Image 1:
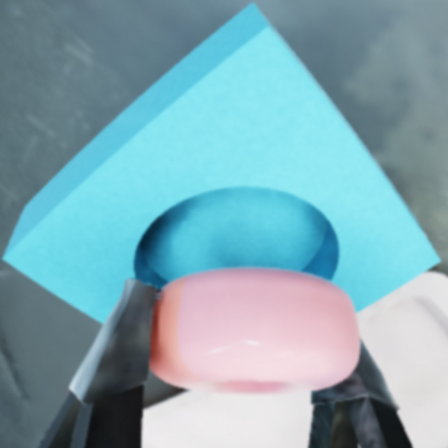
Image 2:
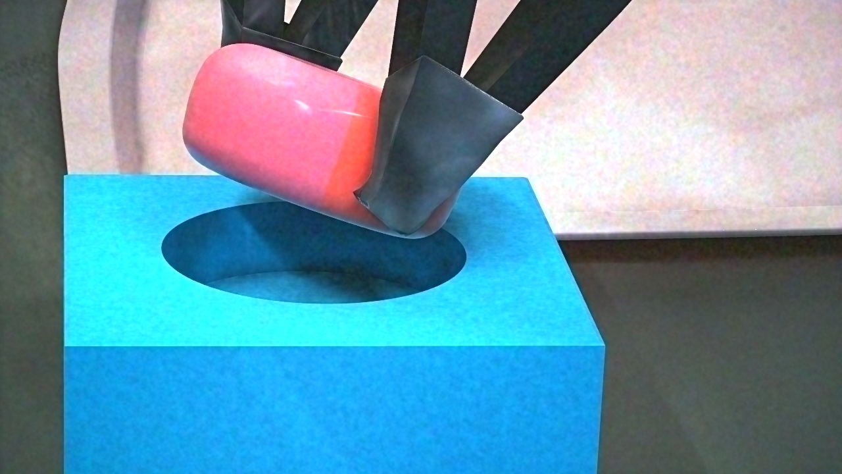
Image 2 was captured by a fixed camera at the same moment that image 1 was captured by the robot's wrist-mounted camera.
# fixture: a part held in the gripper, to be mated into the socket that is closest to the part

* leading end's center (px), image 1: [252, 296]
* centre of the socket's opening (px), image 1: [238, 271]
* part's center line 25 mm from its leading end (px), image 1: [251, 382]
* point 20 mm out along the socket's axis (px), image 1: [245, 324]
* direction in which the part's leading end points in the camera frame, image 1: [0.02, -0.82, 0.57]
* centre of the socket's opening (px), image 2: [314, 249]
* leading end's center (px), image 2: [304, 200]
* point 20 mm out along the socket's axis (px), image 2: [317, 156]
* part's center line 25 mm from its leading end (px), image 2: [346, 85]
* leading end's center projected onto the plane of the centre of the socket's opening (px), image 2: [303, 245]
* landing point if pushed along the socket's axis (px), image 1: [248, 271]

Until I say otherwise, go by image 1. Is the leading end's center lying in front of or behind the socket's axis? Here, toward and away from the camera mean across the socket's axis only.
behind

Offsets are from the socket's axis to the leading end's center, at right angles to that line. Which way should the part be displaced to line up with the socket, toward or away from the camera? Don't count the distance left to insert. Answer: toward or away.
toward

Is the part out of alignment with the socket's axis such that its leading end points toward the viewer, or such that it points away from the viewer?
toward

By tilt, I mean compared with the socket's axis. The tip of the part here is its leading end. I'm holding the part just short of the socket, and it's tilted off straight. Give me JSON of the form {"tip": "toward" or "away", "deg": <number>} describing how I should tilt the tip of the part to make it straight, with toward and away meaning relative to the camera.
{"tip": "away", "deg": 21}

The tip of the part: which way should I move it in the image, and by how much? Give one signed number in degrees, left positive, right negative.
9°

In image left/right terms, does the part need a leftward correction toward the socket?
Yes
